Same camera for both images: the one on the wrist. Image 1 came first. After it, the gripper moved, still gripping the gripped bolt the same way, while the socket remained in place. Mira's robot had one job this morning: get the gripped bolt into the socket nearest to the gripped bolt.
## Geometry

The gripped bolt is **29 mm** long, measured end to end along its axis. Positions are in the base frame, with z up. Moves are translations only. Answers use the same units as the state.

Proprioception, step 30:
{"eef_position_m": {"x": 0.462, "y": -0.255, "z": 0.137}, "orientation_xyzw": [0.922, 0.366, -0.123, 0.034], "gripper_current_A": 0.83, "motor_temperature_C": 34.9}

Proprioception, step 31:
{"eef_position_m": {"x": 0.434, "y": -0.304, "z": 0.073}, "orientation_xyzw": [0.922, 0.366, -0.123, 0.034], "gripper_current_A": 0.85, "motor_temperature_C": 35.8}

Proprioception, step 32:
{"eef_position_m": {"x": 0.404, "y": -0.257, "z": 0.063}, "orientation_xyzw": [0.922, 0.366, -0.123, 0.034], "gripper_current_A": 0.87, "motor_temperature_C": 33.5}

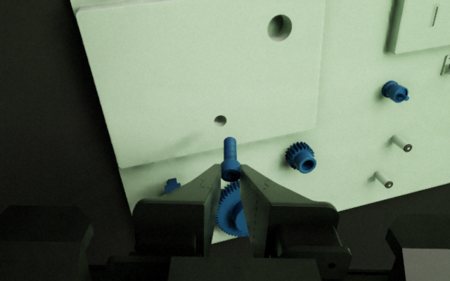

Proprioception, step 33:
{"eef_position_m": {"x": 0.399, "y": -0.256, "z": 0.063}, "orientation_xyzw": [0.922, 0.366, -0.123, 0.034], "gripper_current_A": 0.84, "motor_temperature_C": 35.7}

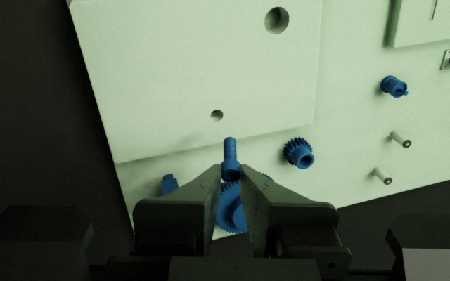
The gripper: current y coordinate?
-0.256
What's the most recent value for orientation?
[0.922, 0.366, -0.123, 0.034]
